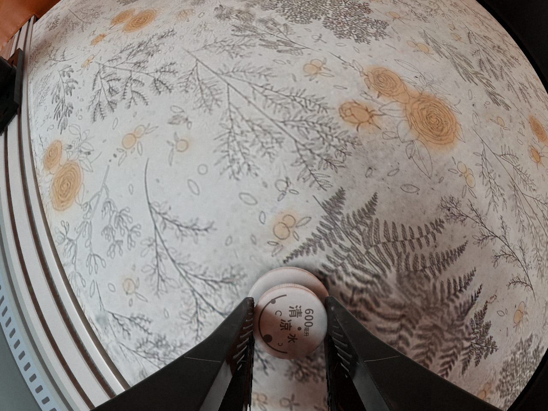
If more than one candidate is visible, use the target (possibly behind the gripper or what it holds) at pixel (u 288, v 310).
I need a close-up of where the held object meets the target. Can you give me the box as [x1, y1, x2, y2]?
[230, 250, 380, 400]
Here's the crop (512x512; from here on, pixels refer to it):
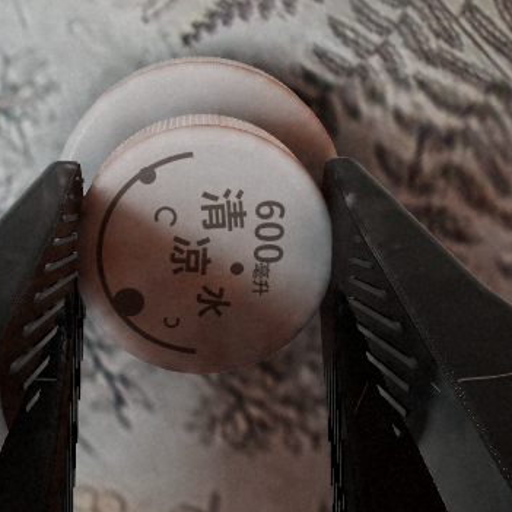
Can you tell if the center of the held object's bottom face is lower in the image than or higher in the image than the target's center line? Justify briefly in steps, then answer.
Leading end at (201, 230), target at (198, 207)
Gap along the axis ≈ 5.5 mm
Pushed straight on, it lands at (201, 221)
Its miss has a component of 13.9 px down in the image
Scale that way ≈ 7.47 px/mm
Offset = 13.9 / 7.47 = 1.9 mm
So: lower
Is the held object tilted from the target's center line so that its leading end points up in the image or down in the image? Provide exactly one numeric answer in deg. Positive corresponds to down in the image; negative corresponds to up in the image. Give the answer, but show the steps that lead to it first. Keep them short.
Leading end at (201, 230)
10 mm back along its center line: (203, 245)
If it were straight, that would be at (202, 248)
The difference has a component of 2.6 px up in the image
At about 8.54 px/mm, that's 2.6 / 8.54 = 0.3 mm
Its rear end leans asin(0.3 / 10) = 2° that way, so its leading end points down in the image
So: 2
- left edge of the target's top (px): (50, 205)
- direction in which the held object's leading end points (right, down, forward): [0.04, 0.26, 0.96]
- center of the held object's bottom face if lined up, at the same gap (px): (199, 215)
